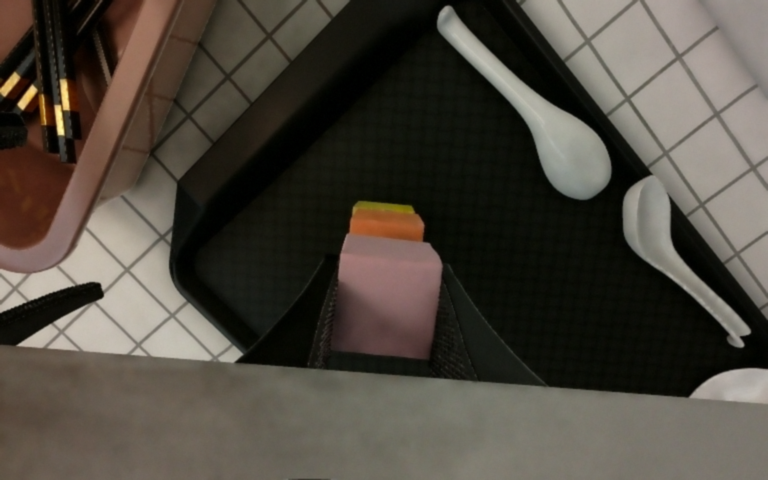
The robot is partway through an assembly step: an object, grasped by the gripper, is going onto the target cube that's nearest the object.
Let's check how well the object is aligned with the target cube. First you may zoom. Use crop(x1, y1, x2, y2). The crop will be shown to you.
crop(310, 190, 500, 380)
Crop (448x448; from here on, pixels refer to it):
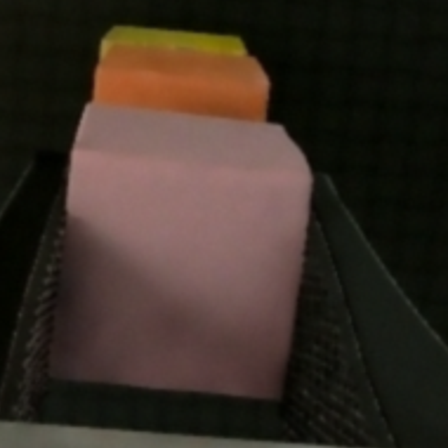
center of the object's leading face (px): (172, 206)
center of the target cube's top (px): (174, 158)
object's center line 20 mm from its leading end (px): (177, 245)
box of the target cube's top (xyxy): [82, 64, 270, 249]

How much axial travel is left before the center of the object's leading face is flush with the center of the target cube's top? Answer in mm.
Unclear from nearly end-on: probably 11 to 30 mm. A side view would settle it.
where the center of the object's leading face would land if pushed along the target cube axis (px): (175, 172)

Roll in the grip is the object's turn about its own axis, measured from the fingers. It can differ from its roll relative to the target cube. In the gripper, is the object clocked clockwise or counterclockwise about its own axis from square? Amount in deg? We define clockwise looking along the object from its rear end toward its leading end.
1.2° clockwise

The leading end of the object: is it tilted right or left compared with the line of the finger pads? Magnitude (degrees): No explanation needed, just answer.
0.1° right

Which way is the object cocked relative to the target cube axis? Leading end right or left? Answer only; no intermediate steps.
left

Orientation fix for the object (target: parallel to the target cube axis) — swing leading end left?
no

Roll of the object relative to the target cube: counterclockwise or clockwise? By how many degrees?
2.1° clockwise

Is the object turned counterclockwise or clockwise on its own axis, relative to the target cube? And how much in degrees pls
2.1° clockwise

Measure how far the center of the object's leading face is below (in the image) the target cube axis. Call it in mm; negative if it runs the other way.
3

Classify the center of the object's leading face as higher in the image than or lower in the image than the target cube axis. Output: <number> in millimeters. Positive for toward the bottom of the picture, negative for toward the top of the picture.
3
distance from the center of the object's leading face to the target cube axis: 3 mm
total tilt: 3.6°
